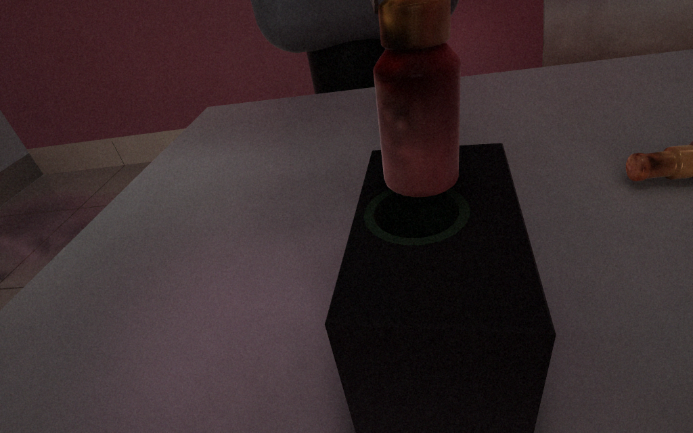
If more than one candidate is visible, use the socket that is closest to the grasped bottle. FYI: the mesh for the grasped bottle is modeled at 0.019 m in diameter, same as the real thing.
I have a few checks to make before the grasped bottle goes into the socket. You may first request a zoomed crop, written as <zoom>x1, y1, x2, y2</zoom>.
<zoom>230, 0, 590, 360</zoom>
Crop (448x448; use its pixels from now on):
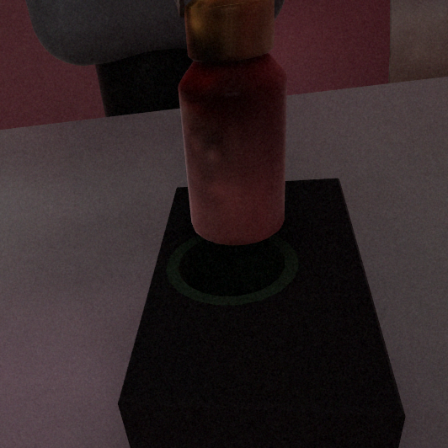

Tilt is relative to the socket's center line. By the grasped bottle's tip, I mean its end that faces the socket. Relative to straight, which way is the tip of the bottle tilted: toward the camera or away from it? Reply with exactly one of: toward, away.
toward

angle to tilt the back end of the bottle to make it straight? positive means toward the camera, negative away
+1.7°

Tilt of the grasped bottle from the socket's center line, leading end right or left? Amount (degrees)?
left, 0.9°

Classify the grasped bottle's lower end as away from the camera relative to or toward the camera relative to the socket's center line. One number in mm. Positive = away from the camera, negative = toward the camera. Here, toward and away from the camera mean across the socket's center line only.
+4.2

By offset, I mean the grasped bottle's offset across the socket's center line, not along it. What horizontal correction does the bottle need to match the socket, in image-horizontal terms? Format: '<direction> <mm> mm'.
left 1.9 mm

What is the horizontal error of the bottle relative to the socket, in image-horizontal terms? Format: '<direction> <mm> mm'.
right 1.9 mm

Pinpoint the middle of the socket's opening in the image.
(230, 262)

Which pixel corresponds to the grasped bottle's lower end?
(237, 226)

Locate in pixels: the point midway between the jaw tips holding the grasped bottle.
(228, 1)

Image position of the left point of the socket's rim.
(178, 266)

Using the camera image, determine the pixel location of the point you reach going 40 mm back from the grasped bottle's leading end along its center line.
(229, 17)

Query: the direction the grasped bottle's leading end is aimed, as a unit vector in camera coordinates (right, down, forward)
[0.14, 0.82, 0.55]

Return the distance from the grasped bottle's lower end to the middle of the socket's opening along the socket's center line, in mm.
6.2 mm

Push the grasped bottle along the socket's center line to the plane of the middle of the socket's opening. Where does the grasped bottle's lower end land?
(238, 250)
